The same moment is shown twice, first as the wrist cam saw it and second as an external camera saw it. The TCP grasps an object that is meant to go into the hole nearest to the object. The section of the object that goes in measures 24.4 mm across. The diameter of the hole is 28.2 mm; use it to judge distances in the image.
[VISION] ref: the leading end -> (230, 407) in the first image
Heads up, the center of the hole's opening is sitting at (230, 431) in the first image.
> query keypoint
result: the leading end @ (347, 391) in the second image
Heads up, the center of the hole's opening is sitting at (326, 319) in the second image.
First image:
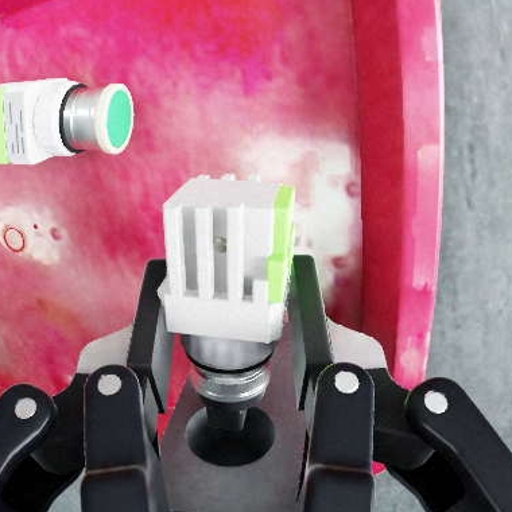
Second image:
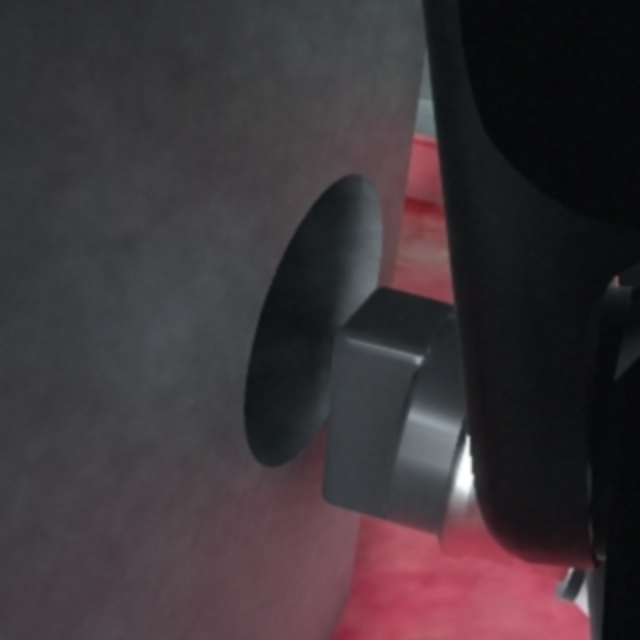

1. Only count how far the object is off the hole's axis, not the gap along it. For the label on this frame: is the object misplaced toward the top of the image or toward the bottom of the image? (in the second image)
Bottom

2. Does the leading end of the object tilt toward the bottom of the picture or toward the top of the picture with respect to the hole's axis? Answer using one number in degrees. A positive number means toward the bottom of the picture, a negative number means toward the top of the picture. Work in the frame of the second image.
0

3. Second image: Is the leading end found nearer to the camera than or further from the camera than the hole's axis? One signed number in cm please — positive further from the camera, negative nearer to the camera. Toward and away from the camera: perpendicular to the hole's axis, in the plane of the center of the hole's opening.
0.64
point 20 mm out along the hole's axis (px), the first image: (228, 384)
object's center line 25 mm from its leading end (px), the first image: (229, 346)
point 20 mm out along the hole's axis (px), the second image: (528, 375)
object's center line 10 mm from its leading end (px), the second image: (440, 417)
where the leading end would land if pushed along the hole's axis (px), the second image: (325, 385)
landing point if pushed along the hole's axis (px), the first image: (230, 412)
